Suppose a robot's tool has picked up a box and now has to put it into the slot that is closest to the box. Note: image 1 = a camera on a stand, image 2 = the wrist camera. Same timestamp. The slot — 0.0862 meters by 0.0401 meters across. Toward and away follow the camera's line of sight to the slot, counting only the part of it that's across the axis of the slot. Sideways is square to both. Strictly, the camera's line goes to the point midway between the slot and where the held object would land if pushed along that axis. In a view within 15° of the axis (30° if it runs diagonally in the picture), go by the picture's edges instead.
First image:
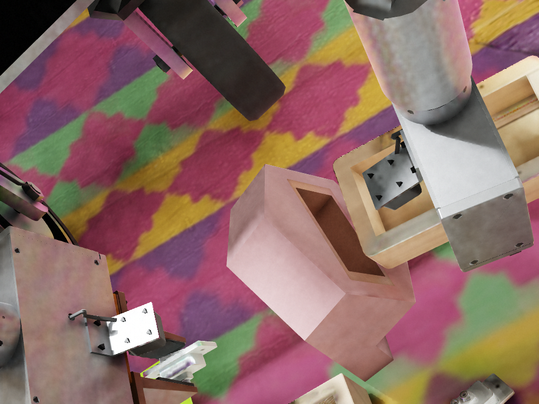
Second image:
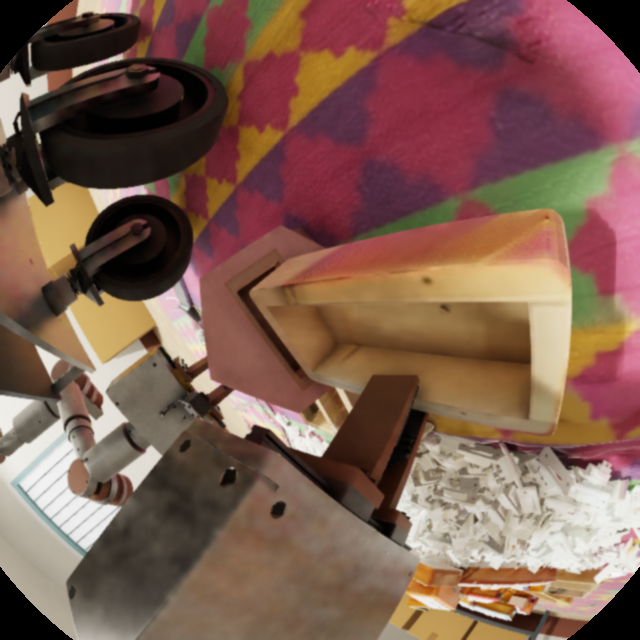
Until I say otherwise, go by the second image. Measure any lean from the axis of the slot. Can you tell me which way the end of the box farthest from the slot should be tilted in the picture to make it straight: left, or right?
Left
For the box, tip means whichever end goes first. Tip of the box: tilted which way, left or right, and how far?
23° to the left
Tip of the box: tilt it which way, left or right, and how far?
23° to the right
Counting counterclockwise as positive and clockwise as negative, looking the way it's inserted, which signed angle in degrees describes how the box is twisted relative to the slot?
3°
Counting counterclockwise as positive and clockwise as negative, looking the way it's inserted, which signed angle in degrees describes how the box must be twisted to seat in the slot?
-3°
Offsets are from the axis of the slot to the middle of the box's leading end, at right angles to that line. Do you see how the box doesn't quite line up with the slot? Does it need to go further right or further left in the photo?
It needs to go further left.
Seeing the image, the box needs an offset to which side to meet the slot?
The left
